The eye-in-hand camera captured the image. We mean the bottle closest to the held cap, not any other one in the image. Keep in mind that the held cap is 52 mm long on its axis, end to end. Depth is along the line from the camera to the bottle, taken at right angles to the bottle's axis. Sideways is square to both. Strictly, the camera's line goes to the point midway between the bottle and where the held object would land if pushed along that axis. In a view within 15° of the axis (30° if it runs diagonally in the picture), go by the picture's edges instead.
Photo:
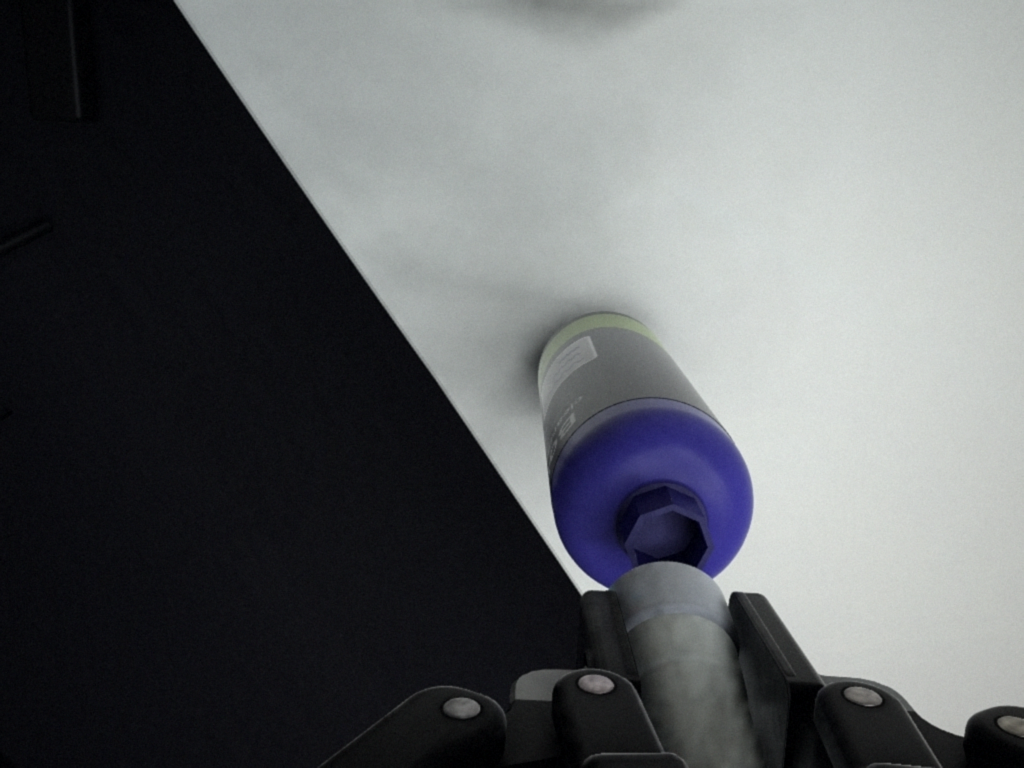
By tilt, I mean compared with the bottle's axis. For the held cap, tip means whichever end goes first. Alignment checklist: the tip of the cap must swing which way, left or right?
left
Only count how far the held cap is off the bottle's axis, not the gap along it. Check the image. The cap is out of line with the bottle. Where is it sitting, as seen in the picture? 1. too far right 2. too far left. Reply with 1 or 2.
2
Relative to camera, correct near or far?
Near
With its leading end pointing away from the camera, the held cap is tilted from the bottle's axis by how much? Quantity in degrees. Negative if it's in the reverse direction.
-5
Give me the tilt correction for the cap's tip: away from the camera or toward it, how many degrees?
Away from the camera, 5°
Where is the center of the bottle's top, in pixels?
[669, 545]
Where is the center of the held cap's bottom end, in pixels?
[662, 614]
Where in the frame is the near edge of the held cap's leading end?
[643, 563]
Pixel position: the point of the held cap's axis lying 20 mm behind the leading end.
[678, 684]
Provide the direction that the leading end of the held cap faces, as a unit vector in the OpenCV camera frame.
[0.01, -0.36, 0.93]
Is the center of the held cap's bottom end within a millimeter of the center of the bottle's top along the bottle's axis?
no
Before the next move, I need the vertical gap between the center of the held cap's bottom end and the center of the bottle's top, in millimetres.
23.9 mm
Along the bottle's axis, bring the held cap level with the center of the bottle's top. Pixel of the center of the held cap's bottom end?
[644, 559]
